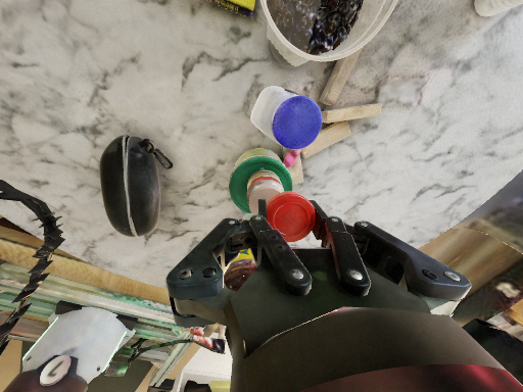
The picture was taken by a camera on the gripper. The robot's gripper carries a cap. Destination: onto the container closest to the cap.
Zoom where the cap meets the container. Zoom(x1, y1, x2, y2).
zoom(220, 160, 350, 290)
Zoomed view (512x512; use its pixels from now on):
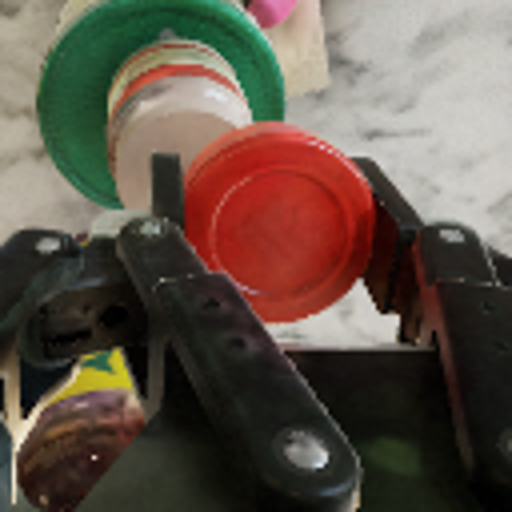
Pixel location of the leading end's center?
(266, 213)
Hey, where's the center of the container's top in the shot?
(186, 176)
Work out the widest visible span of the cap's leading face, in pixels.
187 px
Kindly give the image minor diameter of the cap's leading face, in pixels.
174 px
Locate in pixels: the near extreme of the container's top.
(168, 112)
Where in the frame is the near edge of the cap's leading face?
(244, 125)
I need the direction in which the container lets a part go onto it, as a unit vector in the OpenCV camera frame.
[-0.06, -0.45, 0.89]
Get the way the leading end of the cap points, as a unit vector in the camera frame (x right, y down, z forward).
[-0.03, -0.24, 0.97]
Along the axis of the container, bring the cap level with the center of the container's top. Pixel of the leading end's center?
(246, 155)
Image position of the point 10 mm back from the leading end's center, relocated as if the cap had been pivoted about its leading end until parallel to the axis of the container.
(275, 238)
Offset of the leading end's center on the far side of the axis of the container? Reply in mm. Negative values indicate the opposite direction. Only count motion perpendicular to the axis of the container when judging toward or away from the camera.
-2
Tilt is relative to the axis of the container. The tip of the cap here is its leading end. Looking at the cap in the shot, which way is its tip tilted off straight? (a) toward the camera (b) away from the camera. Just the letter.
b
